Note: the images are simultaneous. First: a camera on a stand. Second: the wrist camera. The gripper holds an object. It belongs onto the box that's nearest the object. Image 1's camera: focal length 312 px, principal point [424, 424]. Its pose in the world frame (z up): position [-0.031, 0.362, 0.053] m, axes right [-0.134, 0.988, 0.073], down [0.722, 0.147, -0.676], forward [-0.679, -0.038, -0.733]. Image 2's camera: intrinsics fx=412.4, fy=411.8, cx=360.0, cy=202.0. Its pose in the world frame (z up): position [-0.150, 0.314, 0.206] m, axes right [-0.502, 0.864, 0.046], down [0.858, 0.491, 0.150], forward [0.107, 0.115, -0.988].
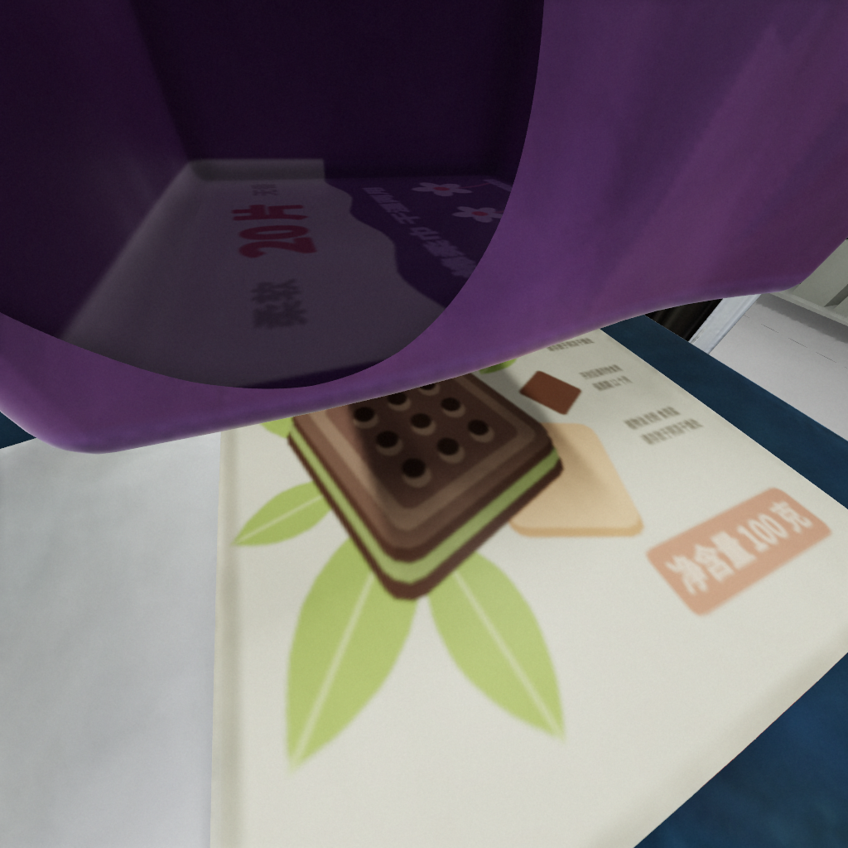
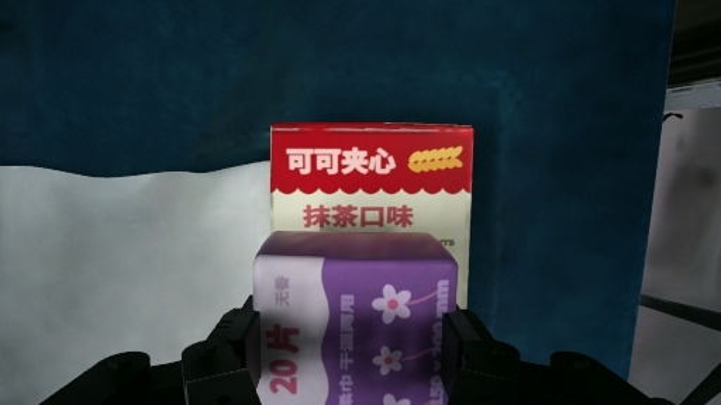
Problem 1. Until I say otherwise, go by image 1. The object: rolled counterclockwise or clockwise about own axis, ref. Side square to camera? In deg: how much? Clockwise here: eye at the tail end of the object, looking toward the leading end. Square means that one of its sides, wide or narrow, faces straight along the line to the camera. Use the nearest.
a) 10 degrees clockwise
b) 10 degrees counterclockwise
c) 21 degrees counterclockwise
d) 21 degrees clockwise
c
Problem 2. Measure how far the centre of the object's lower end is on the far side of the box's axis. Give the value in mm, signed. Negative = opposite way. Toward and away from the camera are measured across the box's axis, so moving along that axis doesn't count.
-11
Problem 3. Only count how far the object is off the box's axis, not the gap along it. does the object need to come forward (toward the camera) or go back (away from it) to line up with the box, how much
back, 11 mm
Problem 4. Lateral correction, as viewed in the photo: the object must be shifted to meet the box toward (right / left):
Right
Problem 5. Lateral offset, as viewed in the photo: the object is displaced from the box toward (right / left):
Left
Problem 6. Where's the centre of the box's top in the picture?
[445, 350]
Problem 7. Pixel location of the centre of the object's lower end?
[419, 225]
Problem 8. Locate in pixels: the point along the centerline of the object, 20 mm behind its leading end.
[426, 13]
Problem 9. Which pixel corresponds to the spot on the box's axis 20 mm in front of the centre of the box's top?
[457, 266]
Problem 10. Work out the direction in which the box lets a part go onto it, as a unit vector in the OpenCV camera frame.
[-0.07, 0.68, 0.73]
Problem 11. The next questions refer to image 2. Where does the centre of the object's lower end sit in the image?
[349, 316]
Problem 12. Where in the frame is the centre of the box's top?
[371, 277]
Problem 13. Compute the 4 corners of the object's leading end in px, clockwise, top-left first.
[267, 229], [432, 232], [425, 397], [269, 396]
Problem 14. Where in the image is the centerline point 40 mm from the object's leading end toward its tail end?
[348, 365]
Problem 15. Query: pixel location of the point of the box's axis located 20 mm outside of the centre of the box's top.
[374, 292]
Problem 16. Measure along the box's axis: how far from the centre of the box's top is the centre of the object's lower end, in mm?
30 mm
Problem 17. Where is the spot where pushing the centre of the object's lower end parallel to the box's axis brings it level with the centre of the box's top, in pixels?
[347, 291]
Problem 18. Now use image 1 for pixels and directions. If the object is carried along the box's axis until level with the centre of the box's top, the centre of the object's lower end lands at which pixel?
[411, 375]
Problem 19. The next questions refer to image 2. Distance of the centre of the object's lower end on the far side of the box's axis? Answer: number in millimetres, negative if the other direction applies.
5
